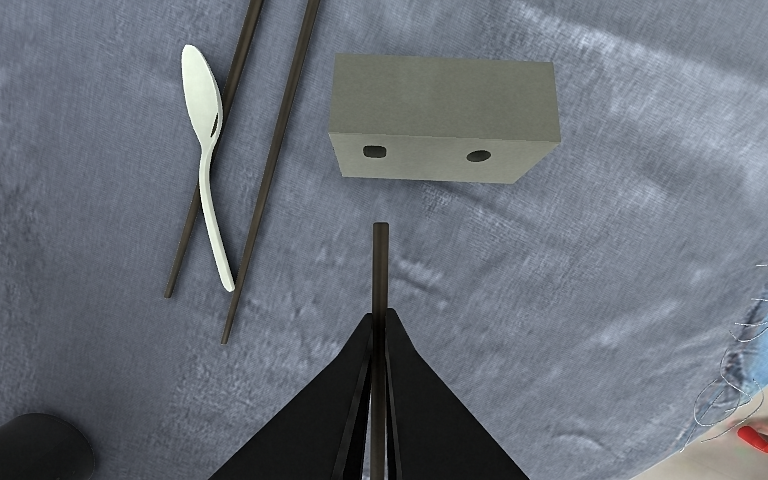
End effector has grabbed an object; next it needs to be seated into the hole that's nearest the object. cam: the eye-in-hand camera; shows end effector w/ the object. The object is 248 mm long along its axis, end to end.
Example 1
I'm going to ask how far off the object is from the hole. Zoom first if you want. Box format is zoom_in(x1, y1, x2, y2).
zoom_in(300, 110, 520, 330)
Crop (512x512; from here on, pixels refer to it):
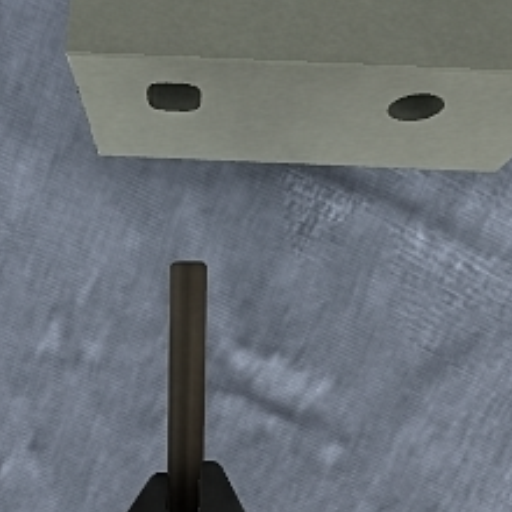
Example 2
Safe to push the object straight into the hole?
No. Swing the object's tail end 2° left and 15° to the near side, pivoting on its leading end. Shift the object 4 mm left and 3 mm to the far side. Then push it straight in.
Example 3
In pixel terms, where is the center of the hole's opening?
[174, 97]
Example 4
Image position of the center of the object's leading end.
[188, 261]
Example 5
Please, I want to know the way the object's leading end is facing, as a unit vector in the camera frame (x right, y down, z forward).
[0.02, -1.00, -0.06]
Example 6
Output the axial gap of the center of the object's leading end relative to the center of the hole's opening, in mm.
32 mm
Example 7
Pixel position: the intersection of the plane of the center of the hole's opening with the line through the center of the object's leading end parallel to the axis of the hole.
[196, 90]
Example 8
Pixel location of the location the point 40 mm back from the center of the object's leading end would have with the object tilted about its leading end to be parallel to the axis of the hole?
[177, 511]
